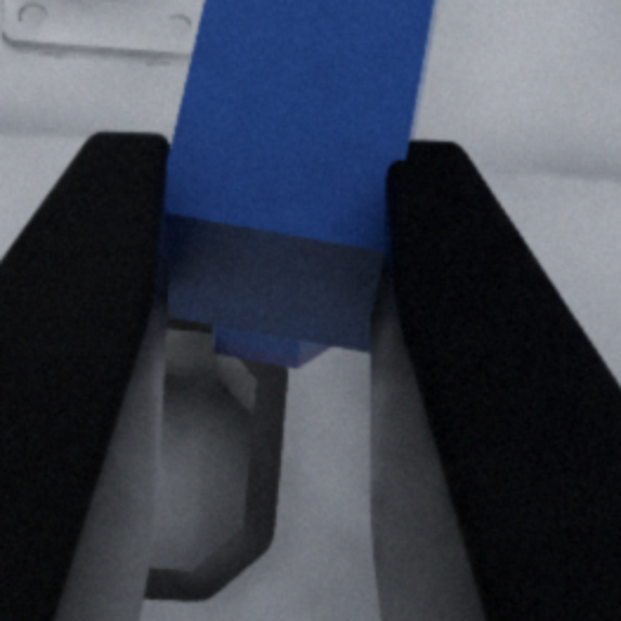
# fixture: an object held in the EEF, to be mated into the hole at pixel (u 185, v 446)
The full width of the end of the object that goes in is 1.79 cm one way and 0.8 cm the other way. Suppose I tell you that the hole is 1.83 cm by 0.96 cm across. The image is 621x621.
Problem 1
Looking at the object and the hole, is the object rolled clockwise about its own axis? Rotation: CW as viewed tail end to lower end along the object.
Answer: yes
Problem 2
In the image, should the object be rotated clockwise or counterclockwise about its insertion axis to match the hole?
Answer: counterclockwise
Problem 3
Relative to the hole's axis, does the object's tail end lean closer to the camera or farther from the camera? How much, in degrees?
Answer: 1° closer
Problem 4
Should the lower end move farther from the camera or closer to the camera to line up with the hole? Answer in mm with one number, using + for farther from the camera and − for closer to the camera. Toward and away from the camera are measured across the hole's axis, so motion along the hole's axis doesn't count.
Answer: -5.2
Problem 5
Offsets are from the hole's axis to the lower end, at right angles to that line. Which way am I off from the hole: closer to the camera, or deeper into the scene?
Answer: Deeper into the scene.
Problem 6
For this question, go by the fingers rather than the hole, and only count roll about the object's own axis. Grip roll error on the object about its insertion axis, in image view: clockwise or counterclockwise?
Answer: clockwise
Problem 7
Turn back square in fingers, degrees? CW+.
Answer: -10°
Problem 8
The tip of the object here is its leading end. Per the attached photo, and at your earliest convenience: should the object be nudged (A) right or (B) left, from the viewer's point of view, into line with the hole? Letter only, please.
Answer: B
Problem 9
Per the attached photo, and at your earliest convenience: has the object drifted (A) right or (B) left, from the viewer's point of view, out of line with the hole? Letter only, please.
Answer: A
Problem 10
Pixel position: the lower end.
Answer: (303, 233)
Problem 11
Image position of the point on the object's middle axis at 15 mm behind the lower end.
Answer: (307, 140)
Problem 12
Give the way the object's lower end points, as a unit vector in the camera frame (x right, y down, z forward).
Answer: [-0.03, 0.40, 0.92]
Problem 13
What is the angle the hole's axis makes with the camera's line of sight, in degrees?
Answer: 16
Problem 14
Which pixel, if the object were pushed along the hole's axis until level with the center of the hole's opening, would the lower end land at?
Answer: (298, 374)
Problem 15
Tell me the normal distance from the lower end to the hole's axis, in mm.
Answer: 10.1
